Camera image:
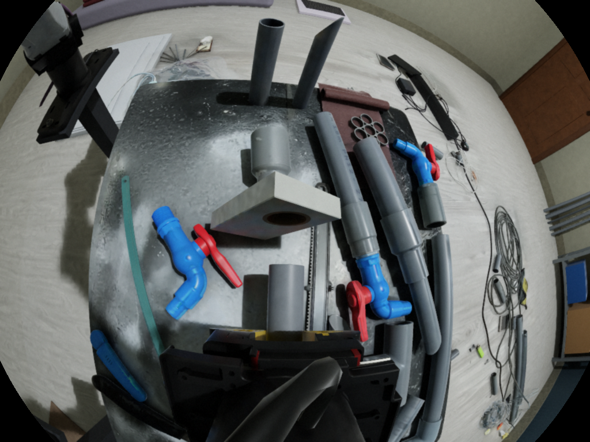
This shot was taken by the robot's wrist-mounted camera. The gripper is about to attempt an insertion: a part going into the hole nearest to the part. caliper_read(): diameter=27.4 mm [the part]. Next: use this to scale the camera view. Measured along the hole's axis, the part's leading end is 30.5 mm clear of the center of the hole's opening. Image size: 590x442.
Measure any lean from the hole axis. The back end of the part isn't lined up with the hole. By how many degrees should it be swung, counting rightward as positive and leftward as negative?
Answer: +2°

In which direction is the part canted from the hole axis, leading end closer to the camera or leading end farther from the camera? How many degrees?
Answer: closer, 1°

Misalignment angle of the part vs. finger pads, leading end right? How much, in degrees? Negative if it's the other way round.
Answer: 1

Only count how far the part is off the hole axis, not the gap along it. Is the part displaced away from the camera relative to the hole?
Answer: Yes

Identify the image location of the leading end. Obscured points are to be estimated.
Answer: [286, 265]

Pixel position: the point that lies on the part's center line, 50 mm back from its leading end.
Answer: [284, 329]

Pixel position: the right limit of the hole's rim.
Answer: [306, 219]

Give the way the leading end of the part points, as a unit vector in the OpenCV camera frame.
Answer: [0.03, -0.96, 0.28]

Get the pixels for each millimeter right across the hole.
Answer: 1.4
